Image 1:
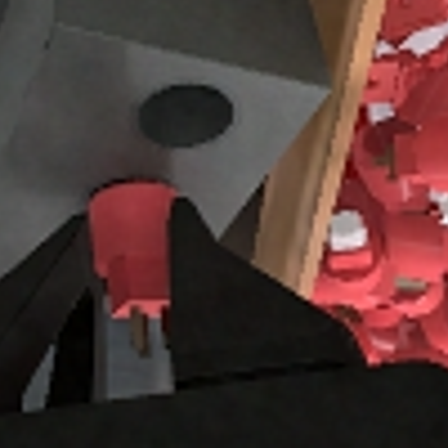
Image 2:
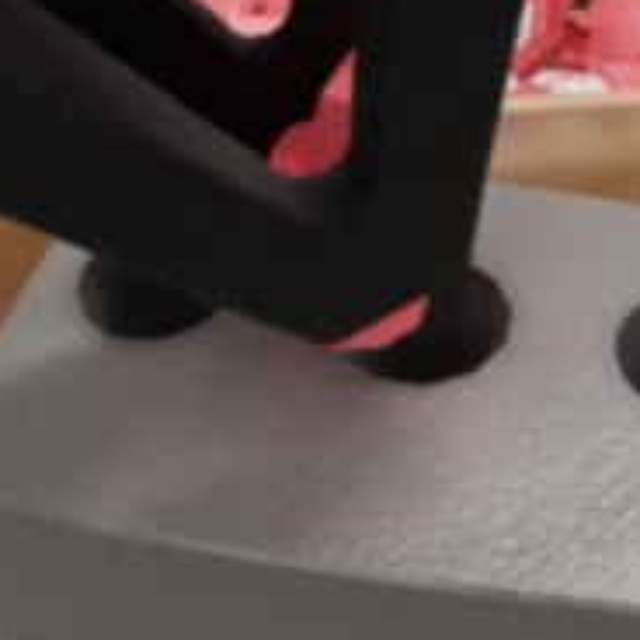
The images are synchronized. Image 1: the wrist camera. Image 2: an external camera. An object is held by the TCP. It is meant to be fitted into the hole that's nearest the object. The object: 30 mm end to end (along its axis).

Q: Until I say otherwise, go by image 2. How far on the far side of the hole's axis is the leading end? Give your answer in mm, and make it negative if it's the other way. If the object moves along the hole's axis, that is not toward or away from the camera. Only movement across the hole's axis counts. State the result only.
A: -0.5

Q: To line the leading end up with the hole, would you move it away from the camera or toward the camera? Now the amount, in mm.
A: 0.5 mm away

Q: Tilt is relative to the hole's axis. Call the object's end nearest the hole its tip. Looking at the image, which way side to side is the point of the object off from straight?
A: Left

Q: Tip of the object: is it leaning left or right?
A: Left.

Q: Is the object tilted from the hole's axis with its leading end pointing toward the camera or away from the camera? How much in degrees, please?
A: 4.3 degrees toward

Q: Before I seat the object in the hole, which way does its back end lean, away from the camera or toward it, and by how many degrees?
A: Away from the camera, by 4.3 degrees.
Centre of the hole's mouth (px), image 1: [130, 204]
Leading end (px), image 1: [133, 197]
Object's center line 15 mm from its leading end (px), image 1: [141, 273]
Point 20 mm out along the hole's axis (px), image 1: [136, 292]
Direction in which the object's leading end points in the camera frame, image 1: [-0.10, -0.88, 0.46]
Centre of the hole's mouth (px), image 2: [420, 314]
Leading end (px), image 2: [335, 291]
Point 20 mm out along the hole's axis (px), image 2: [422, 142]
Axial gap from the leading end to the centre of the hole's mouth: 4.1 mm
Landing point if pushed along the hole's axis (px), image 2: [338, 322]
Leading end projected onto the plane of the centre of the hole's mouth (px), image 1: [132, 180]

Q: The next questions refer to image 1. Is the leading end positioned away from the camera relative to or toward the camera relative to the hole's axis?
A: Toward

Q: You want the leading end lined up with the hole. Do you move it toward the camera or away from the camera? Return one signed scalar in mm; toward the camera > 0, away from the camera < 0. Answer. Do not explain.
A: -8.0
